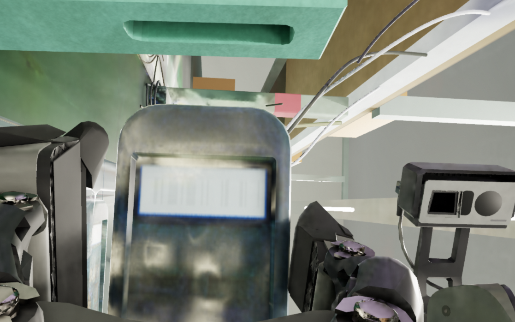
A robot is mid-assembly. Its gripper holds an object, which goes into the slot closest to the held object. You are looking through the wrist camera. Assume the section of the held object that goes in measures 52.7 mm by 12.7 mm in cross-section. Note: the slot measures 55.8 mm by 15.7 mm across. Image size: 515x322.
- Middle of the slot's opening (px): (209, 33)
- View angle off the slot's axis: 66°
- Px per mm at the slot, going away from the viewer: 1.3
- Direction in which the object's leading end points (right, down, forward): [0.03, -0.99, 0.11]
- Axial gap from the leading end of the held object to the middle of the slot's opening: 26 mm
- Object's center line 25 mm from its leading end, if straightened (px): (203, 186)
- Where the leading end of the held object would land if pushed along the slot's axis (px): (210, 28)

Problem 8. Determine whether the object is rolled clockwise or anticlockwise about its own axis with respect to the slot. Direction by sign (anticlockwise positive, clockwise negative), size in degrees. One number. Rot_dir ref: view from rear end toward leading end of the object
-2

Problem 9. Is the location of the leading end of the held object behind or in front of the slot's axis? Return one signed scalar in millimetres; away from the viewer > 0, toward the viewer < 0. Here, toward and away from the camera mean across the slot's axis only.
-4

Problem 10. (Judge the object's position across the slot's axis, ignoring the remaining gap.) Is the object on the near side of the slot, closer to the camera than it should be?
Yes
